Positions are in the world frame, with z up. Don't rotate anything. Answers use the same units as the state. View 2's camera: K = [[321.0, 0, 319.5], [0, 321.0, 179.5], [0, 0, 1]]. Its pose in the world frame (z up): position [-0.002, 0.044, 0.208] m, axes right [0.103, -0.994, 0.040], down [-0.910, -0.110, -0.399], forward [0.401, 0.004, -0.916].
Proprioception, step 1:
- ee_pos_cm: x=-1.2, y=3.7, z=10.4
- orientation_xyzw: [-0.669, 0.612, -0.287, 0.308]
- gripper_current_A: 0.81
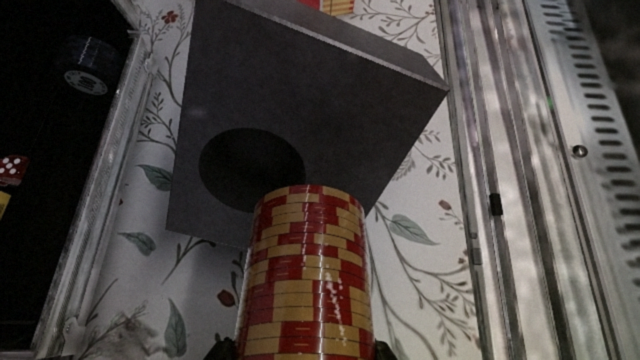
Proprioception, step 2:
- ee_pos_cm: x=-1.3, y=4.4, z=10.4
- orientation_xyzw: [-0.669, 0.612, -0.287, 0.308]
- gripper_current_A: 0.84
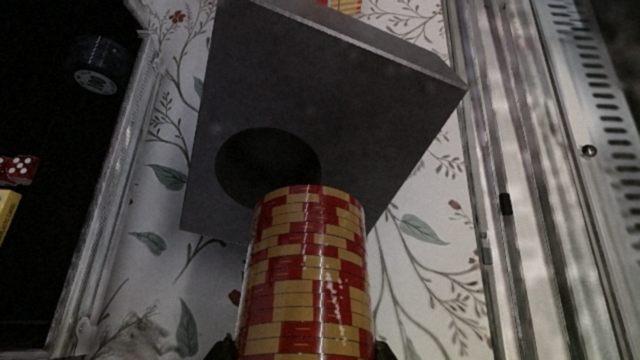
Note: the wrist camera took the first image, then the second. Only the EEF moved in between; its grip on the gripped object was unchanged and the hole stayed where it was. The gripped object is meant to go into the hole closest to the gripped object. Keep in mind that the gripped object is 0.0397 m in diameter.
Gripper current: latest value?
0.84 A
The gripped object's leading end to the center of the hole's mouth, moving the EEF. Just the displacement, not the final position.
x=2.0, y=2.0, z=-1.2
